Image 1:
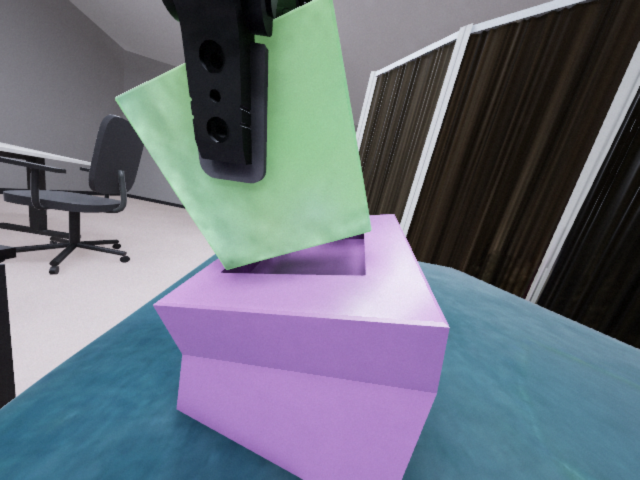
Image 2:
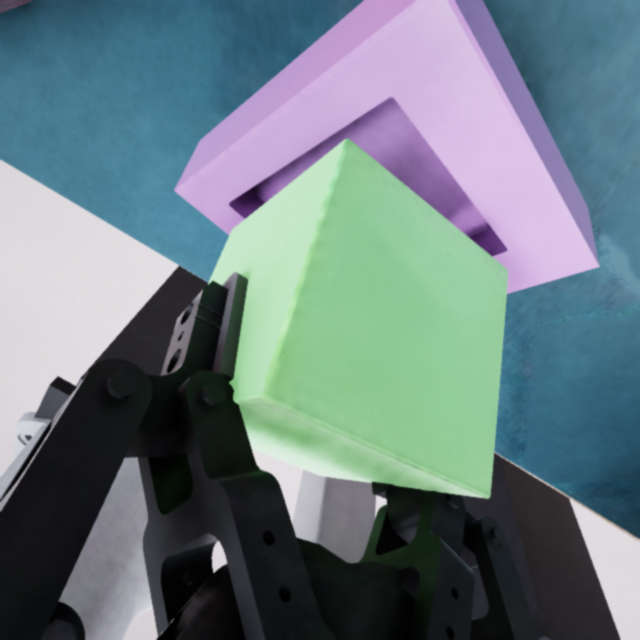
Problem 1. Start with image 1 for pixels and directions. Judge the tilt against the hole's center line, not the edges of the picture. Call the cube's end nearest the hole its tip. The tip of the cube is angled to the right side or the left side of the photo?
It is angled to the right side.
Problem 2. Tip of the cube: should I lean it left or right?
Left.
